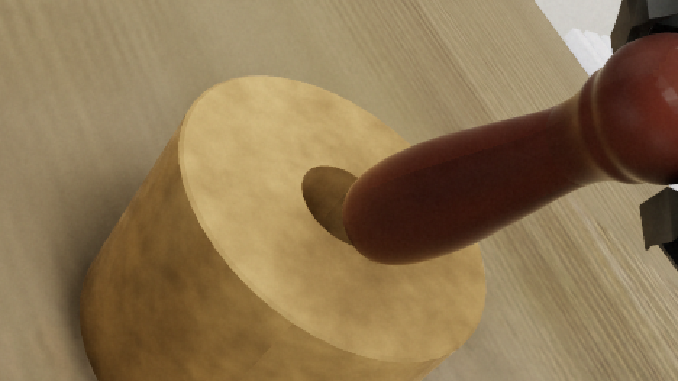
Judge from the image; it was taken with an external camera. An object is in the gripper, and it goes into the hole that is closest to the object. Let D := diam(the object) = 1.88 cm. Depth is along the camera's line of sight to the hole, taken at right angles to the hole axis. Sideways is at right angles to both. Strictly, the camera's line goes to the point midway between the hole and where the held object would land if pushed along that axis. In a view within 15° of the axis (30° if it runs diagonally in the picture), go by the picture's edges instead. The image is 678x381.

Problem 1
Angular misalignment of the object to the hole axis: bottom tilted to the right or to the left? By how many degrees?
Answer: 14° left
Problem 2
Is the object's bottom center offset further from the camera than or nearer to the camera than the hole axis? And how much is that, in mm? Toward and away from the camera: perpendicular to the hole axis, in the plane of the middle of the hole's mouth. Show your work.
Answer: Bottom at (380, 219), hole at (347, 206)
Gap along the axis ≈ 10.0 mm
Pushed straight in, it lands at (350, 252)
Its miss has a component of 32.4 px nearer to the camera
Scale that way ≈ 3.14 px/mm
Offset = 32.4 / 3.14 = 10.3 mm
Answer: 10.3 mm nearer
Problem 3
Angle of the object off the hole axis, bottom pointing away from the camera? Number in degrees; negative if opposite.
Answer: 23
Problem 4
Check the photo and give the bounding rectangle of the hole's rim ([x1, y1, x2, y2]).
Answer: [301, 165, 390, 248]
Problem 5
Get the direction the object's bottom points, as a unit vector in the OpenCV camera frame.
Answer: [-0.55, 0.17, 0.82]
